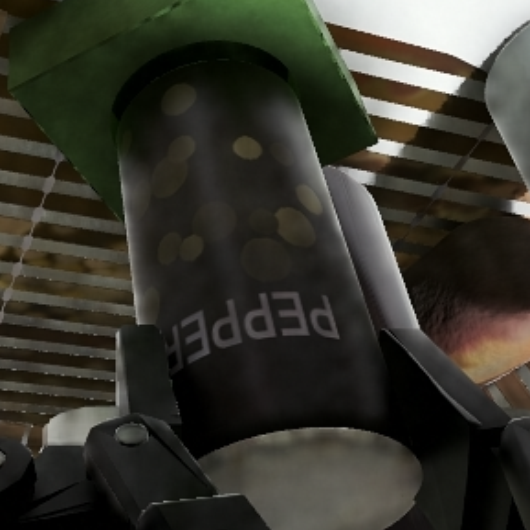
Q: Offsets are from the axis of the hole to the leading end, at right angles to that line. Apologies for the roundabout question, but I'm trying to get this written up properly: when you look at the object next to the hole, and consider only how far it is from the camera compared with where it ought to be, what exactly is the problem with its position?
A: It's too far from the camera

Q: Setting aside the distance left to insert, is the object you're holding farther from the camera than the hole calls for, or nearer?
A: Farther

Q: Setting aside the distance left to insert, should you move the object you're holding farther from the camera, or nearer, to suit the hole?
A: Nearer
